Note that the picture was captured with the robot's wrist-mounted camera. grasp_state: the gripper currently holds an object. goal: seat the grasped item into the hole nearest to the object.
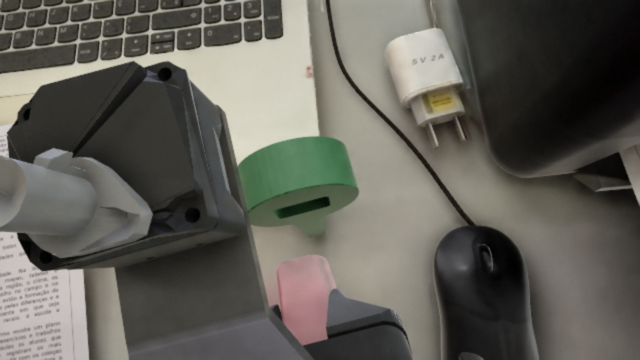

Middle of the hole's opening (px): (303, 208)
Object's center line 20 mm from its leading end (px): (310, 301)
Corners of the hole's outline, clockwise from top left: (272, 210), (328, 195), (330, 205), (279, 219)
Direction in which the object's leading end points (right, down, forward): [-0.24, -0.92, 0.31]
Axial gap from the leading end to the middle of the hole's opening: 24.2 mm
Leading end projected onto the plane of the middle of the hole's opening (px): (289, 211)
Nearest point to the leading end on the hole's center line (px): (314, 255)
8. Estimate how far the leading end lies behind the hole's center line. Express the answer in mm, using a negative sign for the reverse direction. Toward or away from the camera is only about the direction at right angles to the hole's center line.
-0.6
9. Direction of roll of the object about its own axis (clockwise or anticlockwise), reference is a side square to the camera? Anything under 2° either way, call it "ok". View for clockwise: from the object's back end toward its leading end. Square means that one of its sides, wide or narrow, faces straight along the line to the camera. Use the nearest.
Anticlockwise
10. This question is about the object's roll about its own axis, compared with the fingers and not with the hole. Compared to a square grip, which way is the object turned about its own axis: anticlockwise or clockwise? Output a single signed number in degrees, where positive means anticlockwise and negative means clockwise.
6
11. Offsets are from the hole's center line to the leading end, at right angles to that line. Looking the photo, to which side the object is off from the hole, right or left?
Left
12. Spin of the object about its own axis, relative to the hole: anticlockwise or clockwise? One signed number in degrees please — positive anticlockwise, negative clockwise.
9
